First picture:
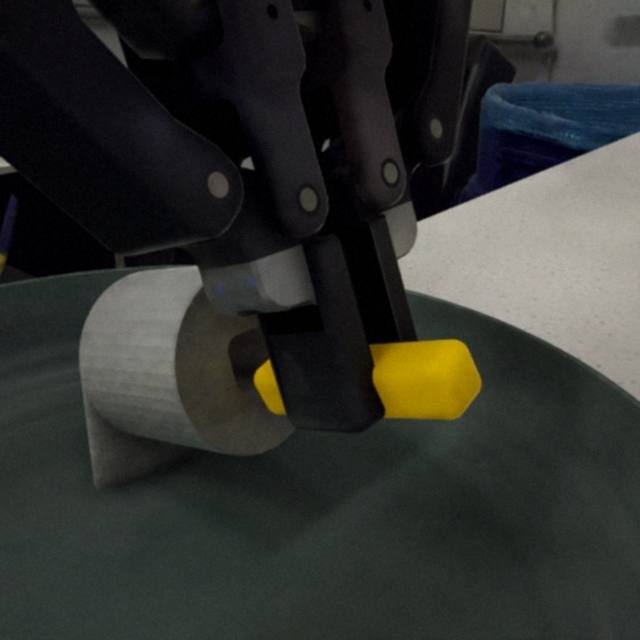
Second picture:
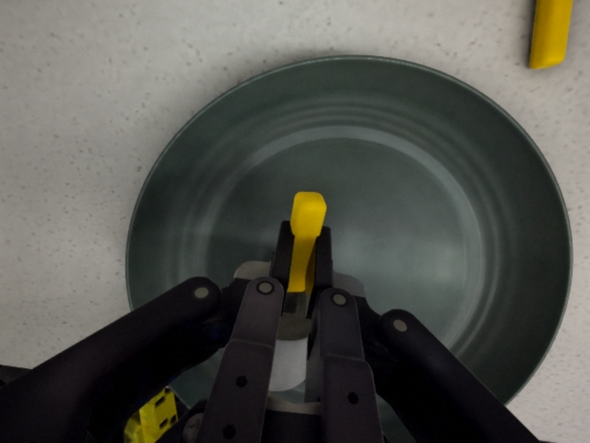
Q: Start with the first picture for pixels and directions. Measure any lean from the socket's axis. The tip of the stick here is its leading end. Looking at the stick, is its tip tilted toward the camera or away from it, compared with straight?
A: away
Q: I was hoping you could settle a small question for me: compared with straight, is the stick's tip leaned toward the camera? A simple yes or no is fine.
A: No
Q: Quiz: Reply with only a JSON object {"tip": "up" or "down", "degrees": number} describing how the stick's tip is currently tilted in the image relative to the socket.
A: {"tip": "down", "degrees": 4}
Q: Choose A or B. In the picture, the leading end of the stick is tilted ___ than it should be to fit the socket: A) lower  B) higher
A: A
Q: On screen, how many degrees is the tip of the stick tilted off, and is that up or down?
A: 4°, down
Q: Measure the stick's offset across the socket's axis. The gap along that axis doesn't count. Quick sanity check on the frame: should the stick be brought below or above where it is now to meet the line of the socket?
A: Above
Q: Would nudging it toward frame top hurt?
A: No
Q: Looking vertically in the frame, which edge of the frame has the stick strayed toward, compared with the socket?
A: The bottom edge
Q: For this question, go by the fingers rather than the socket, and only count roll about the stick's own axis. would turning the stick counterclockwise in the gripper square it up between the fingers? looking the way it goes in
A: no
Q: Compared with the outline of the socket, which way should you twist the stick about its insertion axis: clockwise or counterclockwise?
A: Twist it clockwise.
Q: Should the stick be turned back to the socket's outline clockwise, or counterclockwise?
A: clockwise
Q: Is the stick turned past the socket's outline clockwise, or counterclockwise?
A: counterclockwise
